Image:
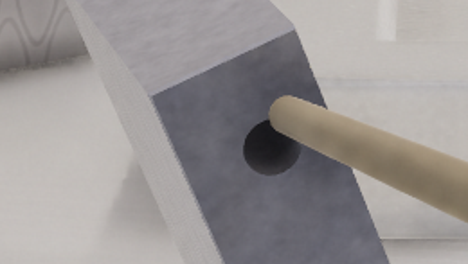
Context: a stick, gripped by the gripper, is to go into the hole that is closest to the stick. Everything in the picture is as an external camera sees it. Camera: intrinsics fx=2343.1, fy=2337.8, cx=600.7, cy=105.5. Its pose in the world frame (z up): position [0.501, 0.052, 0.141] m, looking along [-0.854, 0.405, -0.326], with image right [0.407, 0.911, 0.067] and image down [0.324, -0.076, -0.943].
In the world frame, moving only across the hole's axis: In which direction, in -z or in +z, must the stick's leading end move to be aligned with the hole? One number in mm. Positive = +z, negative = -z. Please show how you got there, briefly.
Move right ≈ -0.7 mm, along [0.00, 1.00, 0.07]
Move down in the image ≈ 4.4 mm, along [0.00, 0.07, -1.00]
z: -0.7 × 0.07 + 4.4 × -1.0 = -4.4 mm
=> -4.4
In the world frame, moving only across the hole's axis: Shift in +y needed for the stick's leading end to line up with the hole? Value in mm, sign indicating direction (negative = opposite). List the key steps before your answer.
Move right ≈ -0.7 mm, along [0.00, 1.00, 0.07]
Move down in the image ≈ 4.4 mm, along [0.00, 0.07, -1.00]
y: -0.7 × 1.0 + 4.4 × 0.07 = -0.4 mm
=> -0.4
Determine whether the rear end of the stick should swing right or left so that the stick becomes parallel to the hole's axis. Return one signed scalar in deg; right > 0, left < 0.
-3
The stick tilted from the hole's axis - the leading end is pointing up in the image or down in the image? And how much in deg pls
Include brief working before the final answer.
Leading end at [286, 114]
30 mm back along its center line: [402, 164]
If it were straight, that would be at [388, 227]
The difference has a component of 58.6 px up in the image
At about 10.72 px/mm, that's 58.6 / 10.72 = 5.5 mm
Its rear end leans asin(5.5 / 30) = 11° that way, so its leading end points down in the image
=> Down, 11 deg
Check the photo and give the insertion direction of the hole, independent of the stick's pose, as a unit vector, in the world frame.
[-1.00, 0.00, 0.00]
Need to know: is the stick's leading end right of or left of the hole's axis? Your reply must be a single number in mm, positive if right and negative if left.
0.7
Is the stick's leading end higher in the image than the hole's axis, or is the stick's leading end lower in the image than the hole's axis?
Higher
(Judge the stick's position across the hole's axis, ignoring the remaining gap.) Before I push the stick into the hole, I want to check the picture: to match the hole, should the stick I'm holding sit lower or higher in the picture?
lower
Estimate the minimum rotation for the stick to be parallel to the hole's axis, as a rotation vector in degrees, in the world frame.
[0, 11, -2]
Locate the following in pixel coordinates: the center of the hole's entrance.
[272, 147]
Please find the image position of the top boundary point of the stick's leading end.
[284, 95]
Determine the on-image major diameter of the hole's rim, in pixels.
61 px
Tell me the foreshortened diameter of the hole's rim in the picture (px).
54 px
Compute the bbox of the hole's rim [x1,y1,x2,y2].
[243, 118, 301, 175]
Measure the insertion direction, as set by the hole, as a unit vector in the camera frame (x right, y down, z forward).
[-0.41, -0.32, 0.85]
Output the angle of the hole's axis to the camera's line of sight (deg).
26 deg
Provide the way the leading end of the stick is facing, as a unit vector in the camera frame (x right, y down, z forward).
[-0.45, -0.14, 0.88]
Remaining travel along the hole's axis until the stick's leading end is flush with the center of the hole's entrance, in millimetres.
3.0 mm
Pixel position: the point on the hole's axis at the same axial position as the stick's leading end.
[281, 157]
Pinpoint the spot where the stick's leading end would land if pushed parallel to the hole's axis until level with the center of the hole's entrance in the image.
[277, 104]
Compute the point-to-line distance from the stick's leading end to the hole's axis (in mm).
4.5 mm
